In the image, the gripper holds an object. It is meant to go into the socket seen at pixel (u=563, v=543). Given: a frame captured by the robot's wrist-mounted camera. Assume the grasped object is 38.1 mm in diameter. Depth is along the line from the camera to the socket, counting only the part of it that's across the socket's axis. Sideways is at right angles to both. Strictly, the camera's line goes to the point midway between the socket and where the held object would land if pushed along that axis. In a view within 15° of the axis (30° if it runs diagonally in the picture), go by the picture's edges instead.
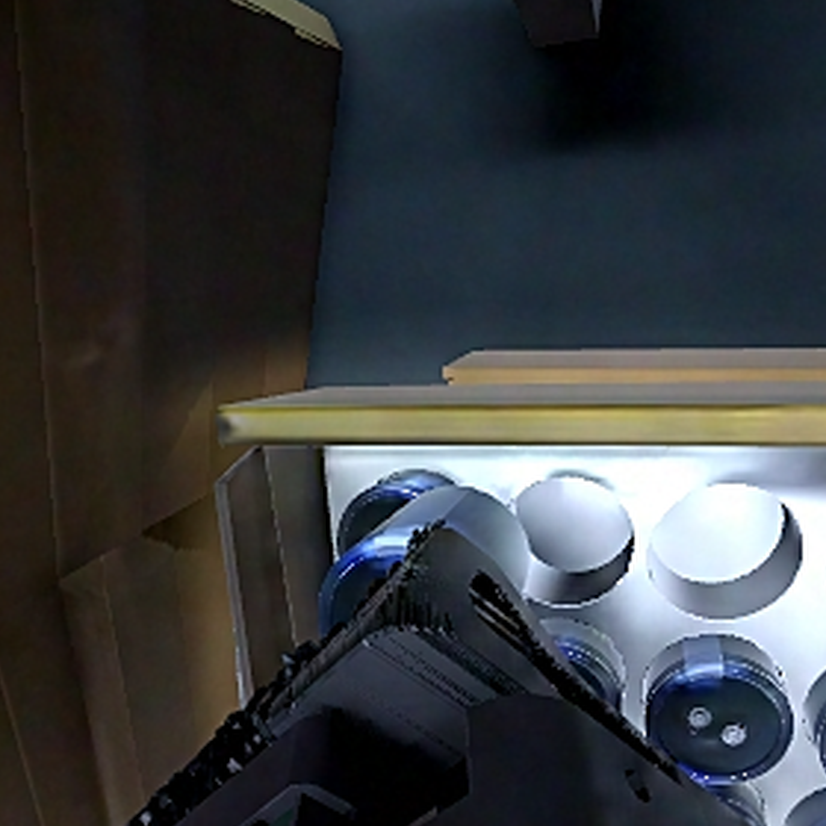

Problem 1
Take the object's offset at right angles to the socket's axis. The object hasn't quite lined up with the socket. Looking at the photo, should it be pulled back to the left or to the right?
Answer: It should be pulled back to the right.
